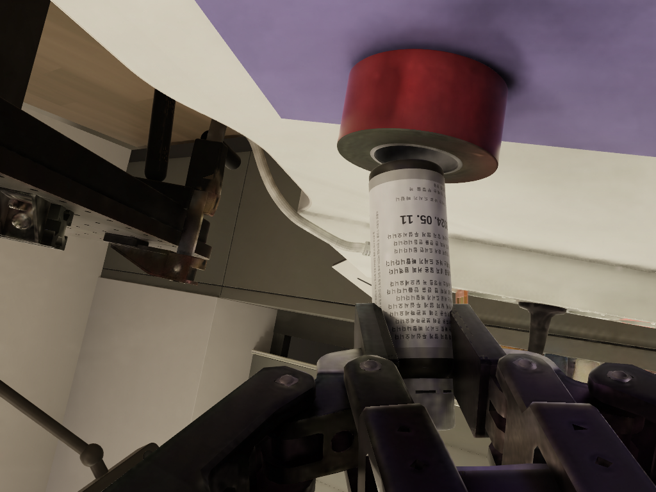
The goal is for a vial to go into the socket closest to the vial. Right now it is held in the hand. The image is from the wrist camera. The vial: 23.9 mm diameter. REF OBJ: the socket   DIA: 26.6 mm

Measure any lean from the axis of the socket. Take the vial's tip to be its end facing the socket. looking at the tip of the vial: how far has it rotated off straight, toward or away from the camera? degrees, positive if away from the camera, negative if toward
+5°
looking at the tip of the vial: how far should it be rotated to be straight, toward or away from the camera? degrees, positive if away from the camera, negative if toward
-5°
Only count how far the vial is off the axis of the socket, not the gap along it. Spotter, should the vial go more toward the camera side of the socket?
No
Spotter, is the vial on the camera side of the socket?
Yes
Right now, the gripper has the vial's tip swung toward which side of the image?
Left
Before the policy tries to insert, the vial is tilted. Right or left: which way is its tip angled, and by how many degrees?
Left, 11 degrees
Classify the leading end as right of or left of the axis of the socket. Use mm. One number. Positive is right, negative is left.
-2
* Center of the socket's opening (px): [415, 160]
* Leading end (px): [405, 171]
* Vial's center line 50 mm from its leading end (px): [413, 329]
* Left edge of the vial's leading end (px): [368, 172]
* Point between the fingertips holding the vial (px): [410, 335]
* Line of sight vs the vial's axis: 69°
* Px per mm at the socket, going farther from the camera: 1.0
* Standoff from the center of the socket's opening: 5 mm
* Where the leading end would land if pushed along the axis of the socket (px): [408, 157]
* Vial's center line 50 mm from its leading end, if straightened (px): [379, 327]
